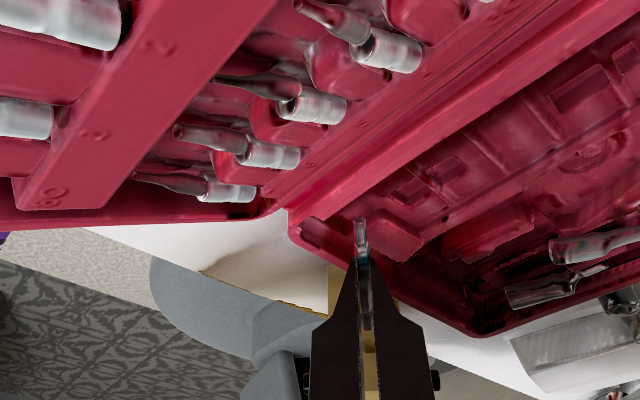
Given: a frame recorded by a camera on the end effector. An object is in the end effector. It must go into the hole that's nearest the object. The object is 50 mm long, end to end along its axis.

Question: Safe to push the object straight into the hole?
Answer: Not yet. Tilt the object's tail end 14° towards the camera, pivoting on its leading end. Then slide it straight in.
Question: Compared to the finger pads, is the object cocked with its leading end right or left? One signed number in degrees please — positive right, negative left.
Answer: -1
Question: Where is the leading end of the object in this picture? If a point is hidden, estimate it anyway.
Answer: [367, 326]
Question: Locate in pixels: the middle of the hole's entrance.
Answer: [369, 345]
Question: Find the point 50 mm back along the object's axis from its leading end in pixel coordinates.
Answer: [361, 219]
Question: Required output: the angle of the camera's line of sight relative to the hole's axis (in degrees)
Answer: 23°
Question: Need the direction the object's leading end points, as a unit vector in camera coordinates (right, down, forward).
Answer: [0.10, 0.82, 0.57]
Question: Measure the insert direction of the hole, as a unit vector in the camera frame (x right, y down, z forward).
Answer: [0.12, 0.65, 0.75]
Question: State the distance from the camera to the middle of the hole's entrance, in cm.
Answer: 19.3 cm
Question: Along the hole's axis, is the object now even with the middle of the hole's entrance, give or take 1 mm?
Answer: No
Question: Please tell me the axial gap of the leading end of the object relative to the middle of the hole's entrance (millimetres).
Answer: 18.0 mm
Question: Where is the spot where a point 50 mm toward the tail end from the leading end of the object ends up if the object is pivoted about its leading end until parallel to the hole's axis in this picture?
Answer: [360, 248]
